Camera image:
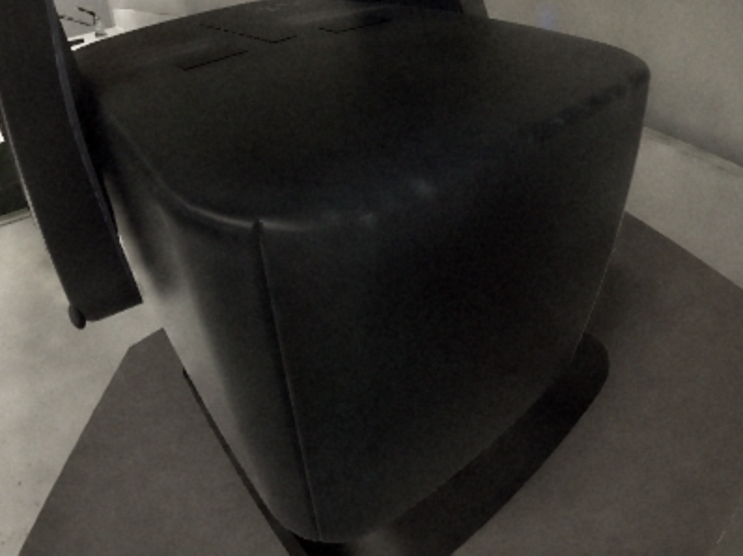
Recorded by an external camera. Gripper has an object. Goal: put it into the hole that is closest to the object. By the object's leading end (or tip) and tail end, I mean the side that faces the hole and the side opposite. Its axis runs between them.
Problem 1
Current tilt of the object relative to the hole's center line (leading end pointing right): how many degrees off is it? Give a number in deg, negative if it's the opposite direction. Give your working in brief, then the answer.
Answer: Leading end at [310, 286]
30 mm back along its center line: [287, 109]
If it were straight, that would be at [228, 115]
The difference has a component of 52.6 px right
At about 7.35 px/mm, that's 52.6 / 7.35 = 7.2 mm
Its tail end leans asin(7.2 / 30) = 14° that way, so its leading end points left
Final answer: -14
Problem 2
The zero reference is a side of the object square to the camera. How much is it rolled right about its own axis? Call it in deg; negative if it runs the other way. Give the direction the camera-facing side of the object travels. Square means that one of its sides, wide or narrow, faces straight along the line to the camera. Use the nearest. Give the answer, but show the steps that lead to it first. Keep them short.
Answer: Across its leading end, its midline runs from [174, 351] to [419, 230]
Square to the camera, that would run from [168, 301] to [452, 265]
So it's rolled about 28° right
Final answer: 28
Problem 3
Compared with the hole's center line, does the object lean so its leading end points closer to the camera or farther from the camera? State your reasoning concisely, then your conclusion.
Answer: If it were straight, the object would be seen about 64° from end-on
It's seen about 48° from end-on
Its tail end leans 64 - 48 = 16° closer to the camera, so its leading end points farther from the camera
Final answer: farther
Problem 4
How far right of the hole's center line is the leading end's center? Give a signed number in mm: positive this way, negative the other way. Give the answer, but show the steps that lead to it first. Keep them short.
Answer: Leading end at [310, 286], hole at [348, 368]
Gap along the axis ≈ 17.7 mm
Pushed straight in, it lands at [349, 365]
Its miss has a component of 2.2 px right
Scale that way ≈ 5.65 px/mm
Offset = 2.2 / 5.65 = 0.4 mm
Final answer: 0.4
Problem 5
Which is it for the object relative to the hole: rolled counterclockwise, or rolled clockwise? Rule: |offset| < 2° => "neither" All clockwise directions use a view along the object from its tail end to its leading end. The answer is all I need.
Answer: neither
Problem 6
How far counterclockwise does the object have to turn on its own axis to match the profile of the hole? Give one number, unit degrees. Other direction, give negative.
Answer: 0
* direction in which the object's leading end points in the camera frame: [0.12, 0.85, 0.51]
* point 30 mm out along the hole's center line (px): [277, 223]
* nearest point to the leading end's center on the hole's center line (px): [309, 289]
